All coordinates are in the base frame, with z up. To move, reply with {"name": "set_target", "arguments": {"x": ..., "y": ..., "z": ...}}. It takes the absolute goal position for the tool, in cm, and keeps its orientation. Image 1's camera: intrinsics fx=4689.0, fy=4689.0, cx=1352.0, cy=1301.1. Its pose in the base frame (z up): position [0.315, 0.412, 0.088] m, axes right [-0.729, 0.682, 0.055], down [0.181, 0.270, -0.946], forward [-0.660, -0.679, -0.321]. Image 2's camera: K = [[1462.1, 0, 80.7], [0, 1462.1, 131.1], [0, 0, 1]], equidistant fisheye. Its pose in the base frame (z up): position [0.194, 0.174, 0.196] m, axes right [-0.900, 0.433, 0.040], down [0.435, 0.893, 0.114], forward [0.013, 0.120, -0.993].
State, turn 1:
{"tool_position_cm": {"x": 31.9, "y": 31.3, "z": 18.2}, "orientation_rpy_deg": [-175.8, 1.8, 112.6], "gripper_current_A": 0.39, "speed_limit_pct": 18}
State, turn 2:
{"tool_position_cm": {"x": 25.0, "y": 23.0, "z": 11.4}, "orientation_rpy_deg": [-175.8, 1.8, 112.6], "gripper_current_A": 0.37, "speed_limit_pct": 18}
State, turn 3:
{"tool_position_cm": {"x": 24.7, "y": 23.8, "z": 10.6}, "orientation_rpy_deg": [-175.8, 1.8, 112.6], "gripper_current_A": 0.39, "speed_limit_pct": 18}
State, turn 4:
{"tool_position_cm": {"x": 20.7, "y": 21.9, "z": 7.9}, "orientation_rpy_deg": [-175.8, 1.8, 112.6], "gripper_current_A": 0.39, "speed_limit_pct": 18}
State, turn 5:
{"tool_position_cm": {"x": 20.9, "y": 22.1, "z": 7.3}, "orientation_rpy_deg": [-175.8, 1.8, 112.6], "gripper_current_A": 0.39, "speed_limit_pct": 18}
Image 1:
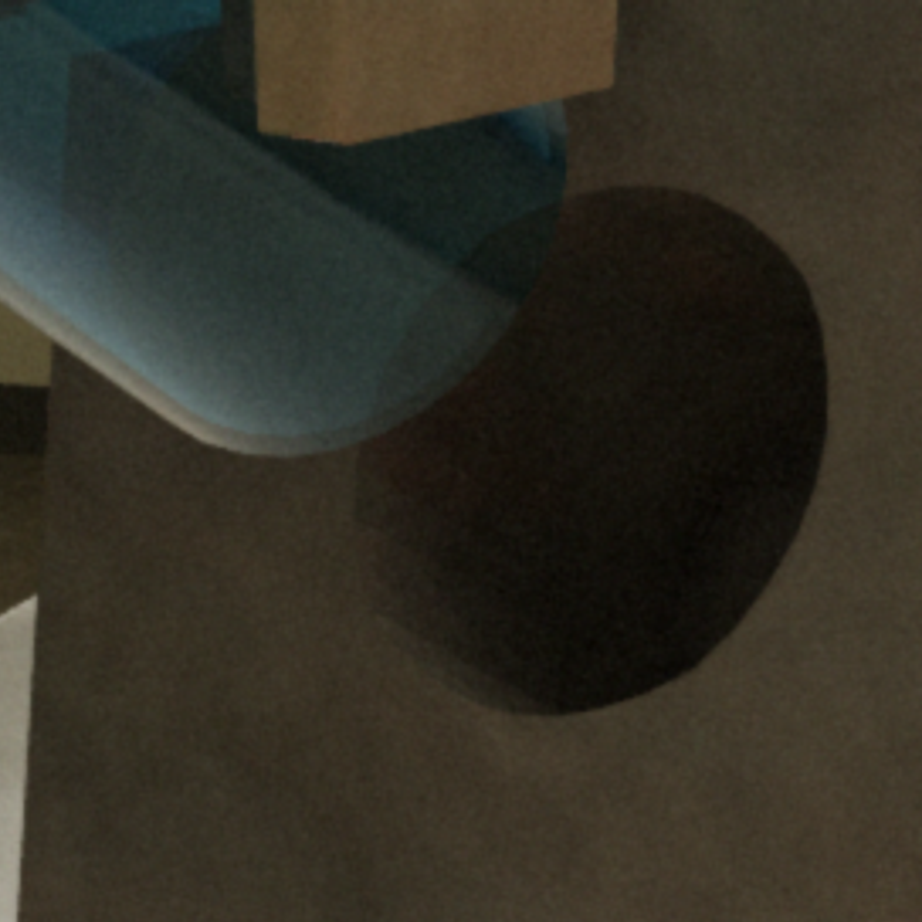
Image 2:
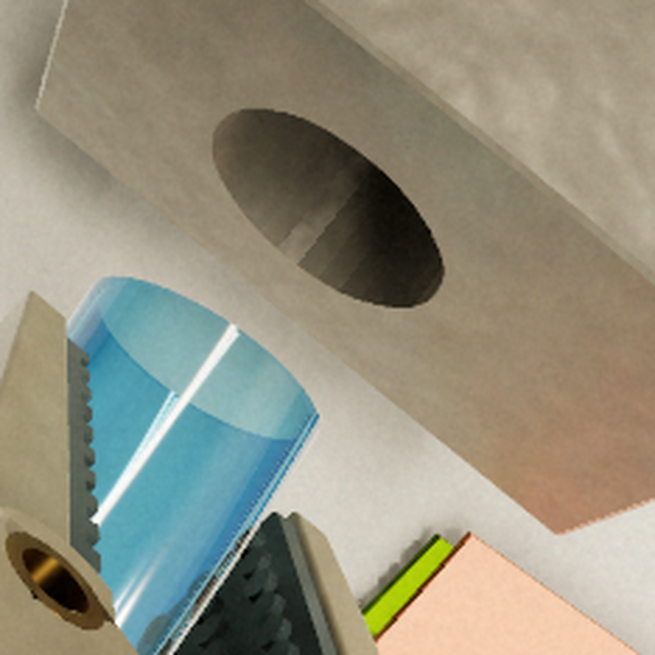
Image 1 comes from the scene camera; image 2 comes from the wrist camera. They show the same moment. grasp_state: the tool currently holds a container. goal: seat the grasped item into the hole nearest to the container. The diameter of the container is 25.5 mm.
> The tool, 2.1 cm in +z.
{"name": "set_target", "arguments": {"x": 20.9, "y": 22.1, "z": 9.4}}
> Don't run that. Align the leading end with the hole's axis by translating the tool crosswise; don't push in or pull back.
{"name": "set_target", "arguments": {"x": 21.0, "y": 22.3, "z": 7.0}}
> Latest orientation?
[-175.8, 1.8, 112.6]
